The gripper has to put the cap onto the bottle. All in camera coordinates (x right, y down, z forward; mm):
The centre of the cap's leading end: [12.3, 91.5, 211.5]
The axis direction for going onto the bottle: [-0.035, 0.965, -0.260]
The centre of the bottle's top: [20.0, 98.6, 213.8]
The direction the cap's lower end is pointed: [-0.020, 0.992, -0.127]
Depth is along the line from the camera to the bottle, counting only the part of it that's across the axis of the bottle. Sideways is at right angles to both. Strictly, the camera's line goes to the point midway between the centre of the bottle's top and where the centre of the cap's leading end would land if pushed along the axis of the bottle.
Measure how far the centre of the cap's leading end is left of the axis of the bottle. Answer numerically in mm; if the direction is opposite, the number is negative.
+8
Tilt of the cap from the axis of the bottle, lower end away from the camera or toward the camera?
away
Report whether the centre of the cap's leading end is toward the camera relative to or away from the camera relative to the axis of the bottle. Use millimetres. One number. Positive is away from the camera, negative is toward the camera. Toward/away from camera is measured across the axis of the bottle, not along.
-5
